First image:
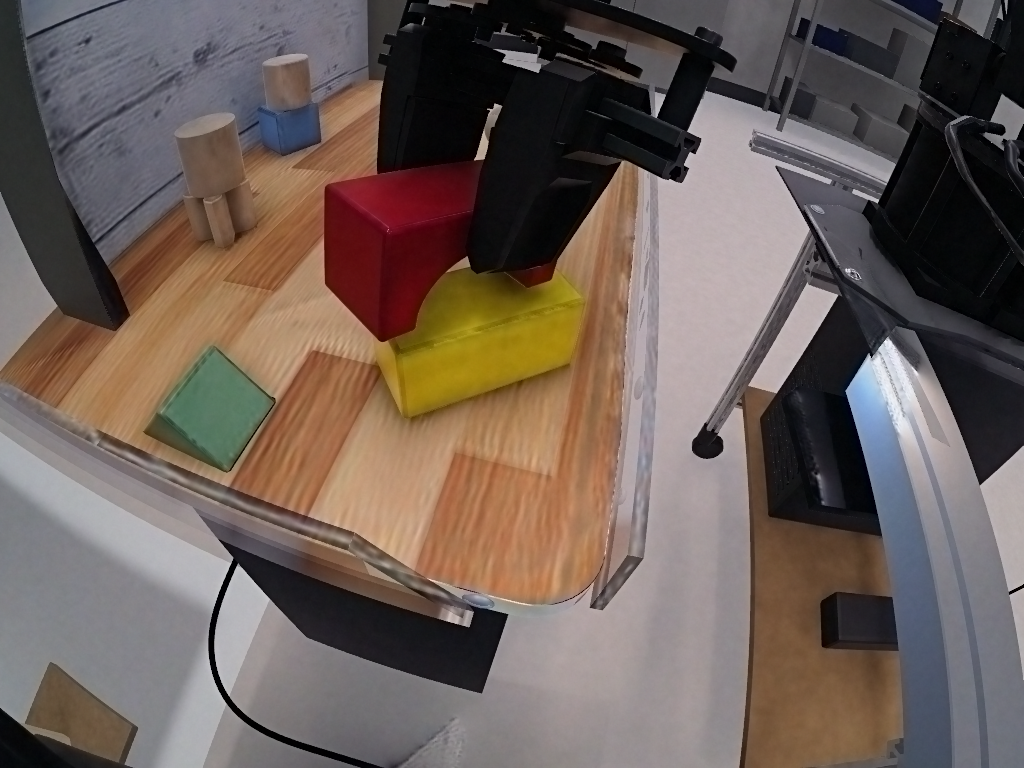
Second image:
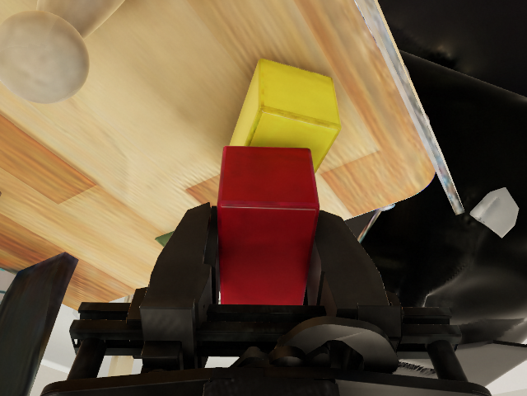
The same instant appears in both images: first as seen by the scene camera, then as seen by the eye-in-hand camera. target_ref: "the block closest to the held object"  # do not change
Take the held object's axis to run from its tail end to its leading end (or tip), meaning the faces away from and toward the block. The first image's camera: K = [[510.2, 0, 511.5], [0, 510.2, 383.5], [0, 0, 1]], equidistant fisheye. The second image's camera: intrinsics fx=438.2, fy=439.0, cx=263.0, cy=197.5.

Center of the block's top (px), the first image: (477, 293)
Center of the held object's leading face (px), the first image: (444, 281)
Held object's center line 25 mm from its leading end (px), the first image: (456, 200)
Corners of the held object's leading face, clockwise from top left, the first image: (323, 285), (489, 238), (553, 281), (380, 346)
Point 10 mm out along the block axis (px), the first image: (479, 266)
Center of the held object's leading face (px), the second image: (263, 211)
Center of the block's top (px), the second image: (272, 179)
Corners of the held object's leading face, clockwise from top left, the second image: (222, 143), (311, 146), (294, 263), (225, 262)
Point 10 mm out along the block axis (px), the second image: (273, 199)
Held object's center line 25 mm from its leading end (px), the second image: (263, 262)
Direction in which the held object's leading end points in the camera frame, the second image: [-0.01, -0.66, 0.75]
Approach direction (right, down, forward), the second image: [-0.01, -0.77, 0.64]
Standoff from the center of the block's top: 7.2 mm
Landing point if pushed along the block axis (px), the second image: (263, 196)
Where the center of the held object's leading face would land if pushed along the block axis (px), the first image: (444, 301)

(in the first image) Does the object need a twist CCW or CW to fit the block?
It needs a 14.9° twist CW.

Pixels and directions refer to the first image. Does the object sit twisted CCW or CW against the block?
It sits twisted 14.9° CCW.

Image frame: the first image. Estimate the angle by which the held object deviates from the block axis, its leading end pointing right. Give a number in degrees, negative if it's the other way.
-6.3

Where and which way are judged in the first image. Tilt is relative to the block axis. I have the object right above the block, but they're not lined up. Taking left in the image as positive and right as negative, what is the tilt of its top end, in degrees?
-6.3°

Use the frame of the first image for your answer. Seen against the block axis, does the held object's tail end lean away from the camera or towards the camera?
Away

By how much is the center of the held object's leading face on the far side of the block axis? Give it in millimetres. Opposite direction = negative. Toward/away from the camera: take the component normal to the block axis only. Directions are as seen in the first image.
-4.0

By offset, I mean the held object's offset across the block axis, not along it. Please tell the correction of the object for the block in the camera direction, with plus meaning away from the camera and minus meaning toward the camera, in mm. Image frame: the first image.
+4.0 mm
